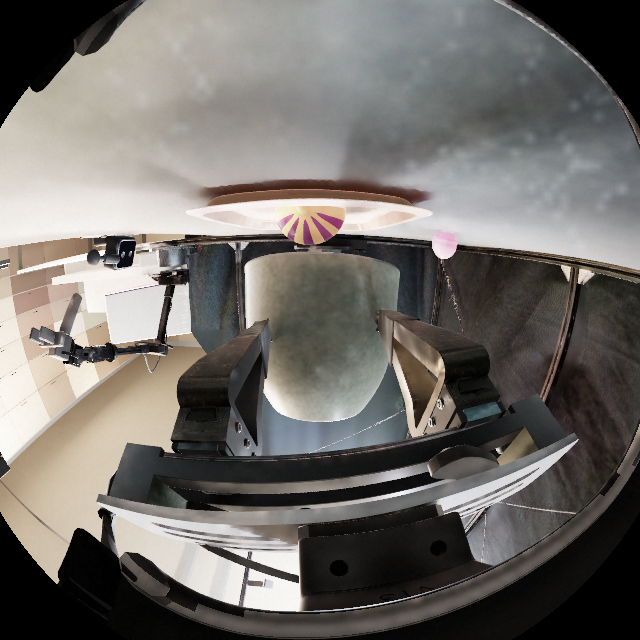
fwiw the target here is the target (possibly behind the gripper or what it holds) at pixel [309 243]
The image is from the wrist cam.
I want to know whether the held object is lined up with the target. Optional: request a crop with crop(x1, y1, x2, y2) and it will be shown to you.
crop(220, 150, 480, 410)
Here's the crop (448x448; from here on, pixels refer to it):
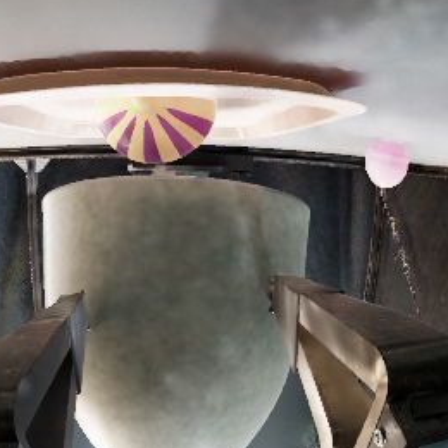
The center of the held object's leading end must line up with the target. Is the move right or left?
left
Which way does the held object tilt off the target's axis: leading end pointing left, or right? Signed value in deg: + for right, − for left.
1
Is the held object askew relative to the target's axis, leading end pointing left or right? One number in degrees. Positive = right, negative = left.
1
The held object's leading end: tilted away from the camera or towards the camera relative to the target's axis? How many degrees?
away, 16 degrees
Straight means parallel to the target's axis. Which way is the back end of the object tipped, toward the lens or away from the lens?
Toward the lens
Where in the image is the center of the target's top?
x=153, y=161
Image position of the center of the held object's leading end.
x=176, y=207
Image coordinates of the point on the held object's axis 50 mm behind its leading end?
x=173, y=314
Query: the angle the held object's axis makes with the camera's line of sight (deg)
79 degrees
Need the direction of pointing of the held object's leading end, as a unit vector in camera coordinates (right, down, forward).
[0.03, -1.00, 0.00]
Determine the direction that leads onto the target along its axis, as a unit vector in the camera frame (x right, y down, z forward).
[0.02, -0.96, -0.29]
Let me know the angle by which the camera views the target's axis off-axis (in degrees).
90 degrees
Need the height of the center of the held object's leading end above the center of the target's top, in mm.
22 mm
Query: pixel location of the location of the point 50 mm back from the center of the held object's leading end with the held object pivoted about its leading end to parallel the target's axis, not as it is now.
x=174, y=308
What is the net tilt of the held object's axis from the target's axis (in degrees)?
16 degrees
